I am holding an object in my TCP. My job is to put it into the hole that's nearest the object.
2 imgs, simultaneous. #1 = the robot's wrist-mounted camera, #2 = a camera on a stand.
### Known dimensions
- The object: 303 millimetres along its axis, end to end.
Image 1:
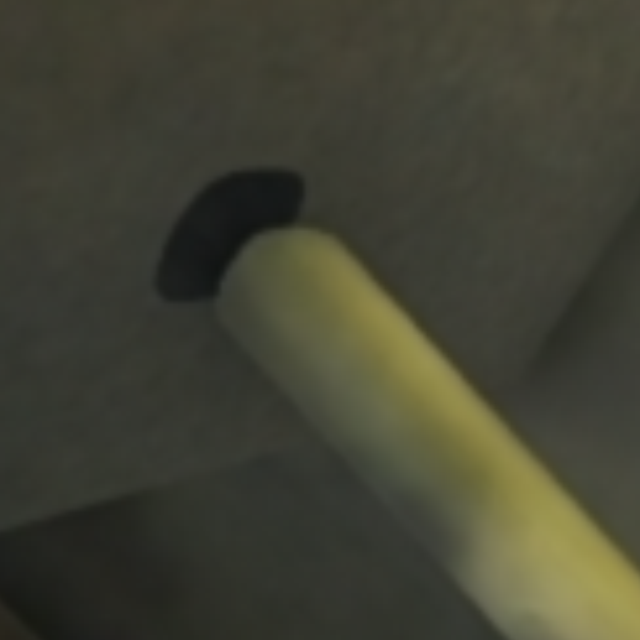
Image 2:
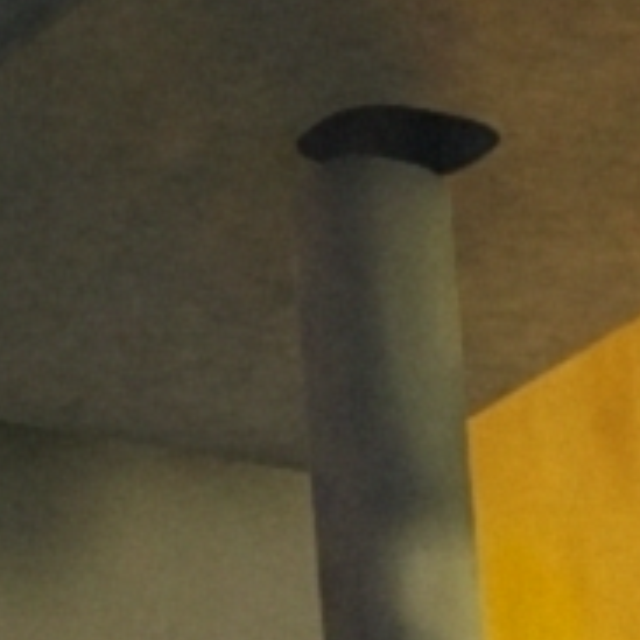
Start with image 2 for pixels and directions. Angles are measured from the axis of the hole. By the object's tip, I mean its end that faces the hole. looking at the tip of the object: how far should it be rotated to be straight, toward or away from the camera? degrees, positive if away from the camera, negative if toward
-7°

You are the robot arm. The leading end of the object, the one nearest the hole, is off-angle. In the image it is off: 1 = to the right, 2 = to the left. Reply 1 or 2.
2

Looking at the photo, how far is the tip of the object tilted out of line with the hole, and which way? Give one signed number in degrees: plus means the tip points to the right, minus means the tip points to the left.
-3°

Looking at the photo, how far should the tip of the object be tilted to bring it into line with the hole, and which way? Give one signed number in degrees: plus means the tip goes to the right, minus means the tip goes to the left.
3°

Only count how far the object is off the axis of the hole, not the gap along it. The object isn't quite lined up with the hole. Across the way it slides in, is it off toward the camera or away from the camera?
away

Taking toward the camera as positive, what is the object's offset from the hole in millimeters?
-1.0 mm

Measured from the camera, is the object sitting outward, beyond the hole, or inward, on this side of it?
Outward

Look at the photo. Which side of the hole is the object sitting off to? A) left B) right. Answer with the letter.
A
